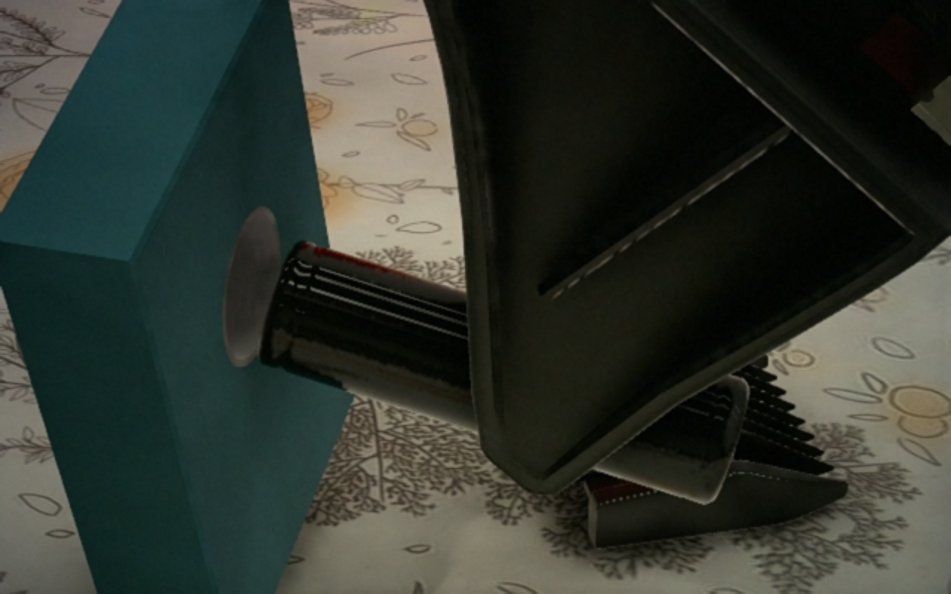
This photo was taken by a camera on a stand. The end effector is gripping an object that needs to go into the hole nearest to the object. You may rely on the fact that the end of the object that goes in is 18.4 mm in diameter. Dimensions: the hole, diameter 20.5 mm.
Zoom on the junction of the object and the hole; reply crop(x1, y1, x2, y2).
crop(160, 140, 490, 470)
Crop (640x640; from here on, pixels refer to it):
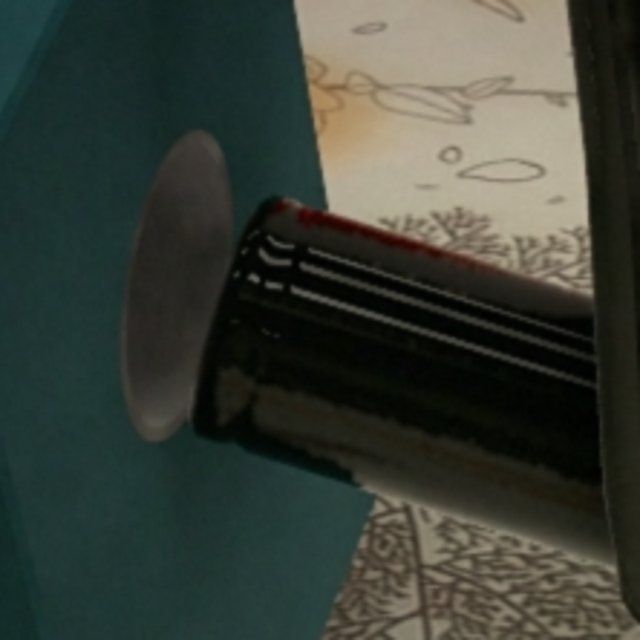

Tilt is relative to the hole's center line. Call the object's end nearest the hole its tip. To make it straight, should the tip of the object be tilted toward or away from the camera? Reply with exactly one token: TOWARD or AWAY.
AWAY

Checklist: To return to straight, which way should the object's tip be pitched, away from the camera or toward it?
The tip should be pitched 13° away from the camera.

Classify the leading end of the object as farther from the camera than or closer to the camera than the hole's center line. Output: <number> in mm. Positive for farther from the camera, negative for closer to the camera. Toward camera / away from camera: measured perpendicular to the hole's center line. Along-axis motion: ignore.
1.5

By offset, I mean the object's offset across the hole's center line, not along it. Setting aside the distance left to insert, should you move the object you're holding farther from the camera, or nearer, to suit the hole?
Nearer

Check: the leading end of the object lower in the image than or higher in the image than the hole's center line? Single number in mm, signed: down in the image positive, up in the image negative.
1.3
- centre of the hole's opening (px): (178, 286)
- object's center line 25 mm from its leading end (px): (553, 416)
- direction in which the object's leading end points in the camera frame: [-0.95, -0.30, 0.02]
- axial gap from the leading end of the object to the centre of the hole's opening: 3.2 mm
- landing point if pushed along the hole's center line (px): (181, 305)
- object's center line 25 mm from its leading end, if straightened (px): (555, 364)
